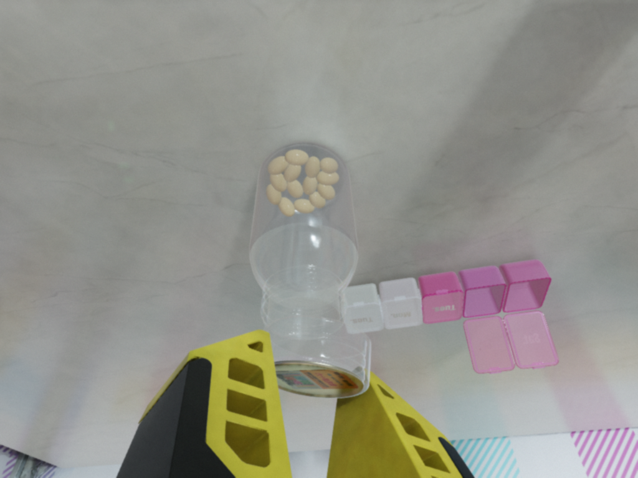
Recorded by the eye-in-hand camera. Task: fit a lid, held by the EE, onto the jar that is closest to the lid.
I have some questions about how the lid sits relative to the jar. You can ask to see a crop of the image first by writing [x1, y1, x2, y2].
[190, 240, 400, 450]
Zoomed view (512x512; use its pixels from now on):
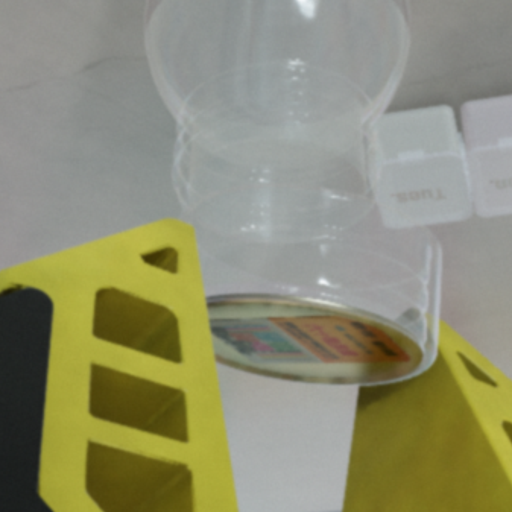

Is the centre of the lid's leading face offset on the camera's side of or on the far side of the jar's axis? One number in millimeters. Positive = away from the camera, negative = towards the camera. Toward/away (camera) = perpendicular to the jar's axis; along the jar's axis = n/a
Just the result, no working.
-11.5

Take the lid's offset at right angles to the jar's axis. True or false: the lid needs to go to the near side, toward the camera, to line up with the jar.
False

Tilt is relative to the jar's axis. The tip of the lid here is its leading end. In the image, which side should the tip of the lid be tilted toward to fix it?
Left

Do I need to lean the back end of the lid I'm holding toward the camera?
Yes.
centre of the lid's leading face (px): (309,242)
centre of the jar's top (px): (277,195)
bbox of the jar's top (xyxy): [176, 139, 377, 244]
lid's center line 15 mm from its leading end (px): (296,346)
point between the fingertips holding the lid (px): (285,282)
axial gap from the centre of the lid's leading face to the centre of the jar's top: 14.9 mm
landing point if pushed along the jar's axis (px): (307,157)
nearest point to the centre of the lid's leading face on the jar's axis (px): (277,279)
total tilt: 10°
